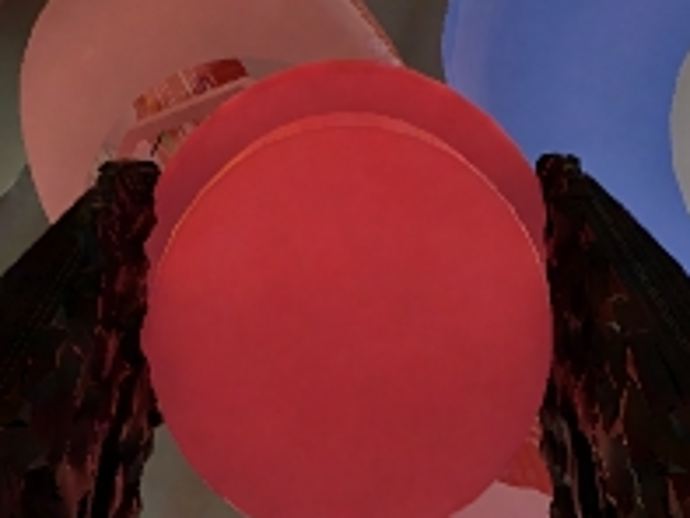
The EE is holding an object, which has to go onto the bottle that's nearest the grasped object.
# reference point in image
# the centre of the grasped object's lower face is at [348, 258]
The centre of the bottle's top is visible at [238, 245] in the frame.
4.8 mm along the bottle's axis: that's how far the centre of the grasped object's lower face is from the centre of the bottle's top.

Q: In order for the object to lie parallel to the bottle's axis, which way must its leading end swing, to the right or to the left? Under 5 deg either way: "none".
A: none
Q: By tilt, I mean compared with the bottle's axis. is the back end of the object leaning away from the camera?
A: no
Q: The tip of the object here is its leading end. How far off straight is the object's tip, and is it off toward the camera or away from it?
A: 5.1°, away from the camera
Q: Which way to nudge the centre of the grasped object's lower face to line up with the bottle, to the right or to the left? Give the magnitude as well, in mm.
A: 10.4 mm left
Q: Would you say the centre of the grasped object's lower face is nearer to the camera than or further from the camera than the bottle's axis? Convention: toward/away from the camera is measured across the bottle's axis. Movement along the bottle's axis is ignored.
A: nearer
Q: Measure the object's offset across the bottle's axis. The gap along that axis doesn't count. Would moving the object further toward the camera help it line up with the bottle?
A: No
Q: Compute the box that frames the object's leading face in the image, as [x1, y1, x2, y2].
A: [151, 59, 545, 465]
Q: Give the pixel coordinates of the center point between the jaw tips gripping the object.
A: [348, 214]
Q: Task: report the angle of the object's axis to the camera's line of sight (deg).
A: 10.5
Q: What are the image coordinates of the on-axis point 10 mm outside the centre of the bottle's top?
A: [228, 276]
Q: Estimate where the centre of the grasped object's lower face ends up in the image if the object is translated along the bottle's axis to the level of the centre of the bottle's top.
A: [347, 244]
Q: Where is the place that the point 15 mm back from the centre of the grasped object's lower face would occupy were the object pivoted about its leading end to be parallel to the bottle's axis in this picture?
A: [350, 312]
